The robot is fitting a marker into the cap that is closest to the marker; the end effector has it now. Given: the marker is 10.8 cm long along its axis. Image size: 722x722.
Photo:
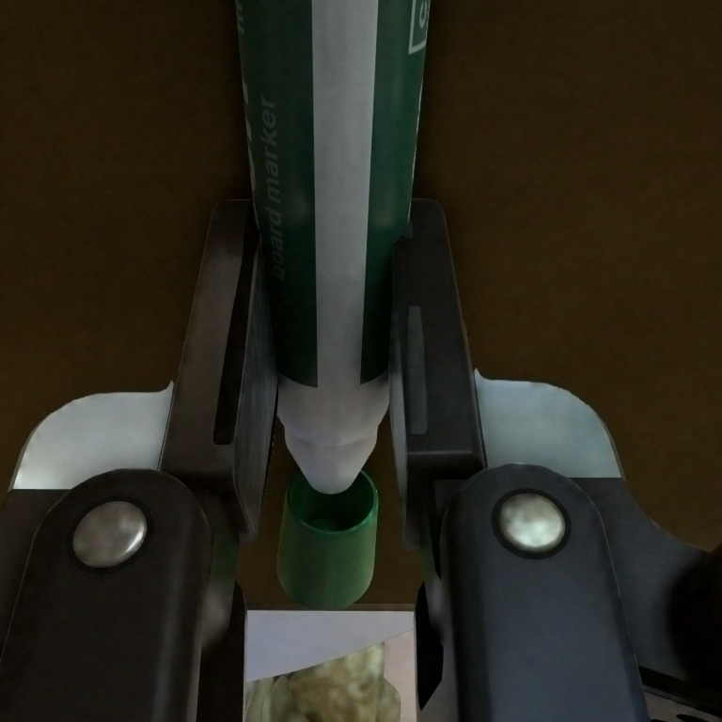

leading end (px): (330, 474)
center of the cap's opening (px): (332, 495)
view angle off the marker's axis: 38 degrees
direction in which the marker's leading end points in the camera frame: [-0.04, 0.76, 0.65]
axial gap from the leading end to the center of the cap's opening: 5.4 mm
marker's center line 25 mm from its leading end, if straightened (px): (341, 362)
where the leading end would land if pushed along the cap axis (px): (329, 494)
